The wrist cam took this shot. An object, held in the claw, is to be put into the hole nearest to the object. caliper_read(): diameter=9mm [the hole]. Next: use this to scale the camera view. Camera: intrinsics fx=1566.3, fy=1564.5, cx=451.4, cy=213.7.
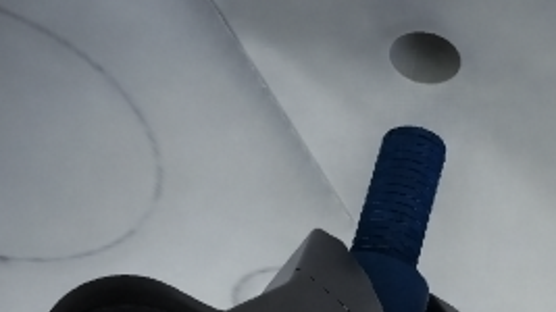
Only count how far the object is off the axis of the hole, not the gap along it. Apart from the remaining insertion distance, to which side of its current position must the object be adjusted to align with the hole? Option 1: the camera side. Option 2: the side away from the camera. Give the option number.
1

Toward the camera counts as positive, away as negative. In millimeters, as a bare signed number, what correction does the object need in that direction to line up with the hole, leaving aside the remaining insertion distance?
5

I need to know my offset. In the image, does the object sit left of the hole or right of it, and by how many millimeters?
Right of it, 1 mm

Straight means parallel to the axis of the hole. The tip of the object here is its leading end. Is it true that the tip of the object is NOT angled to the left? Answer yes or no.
yes

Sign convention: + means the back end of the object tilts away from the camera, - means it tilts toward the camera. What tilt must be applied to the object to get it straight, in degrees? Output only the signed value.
-5.6

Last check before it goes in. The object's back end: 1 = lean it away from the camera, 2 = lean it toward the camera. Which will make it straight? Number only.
2
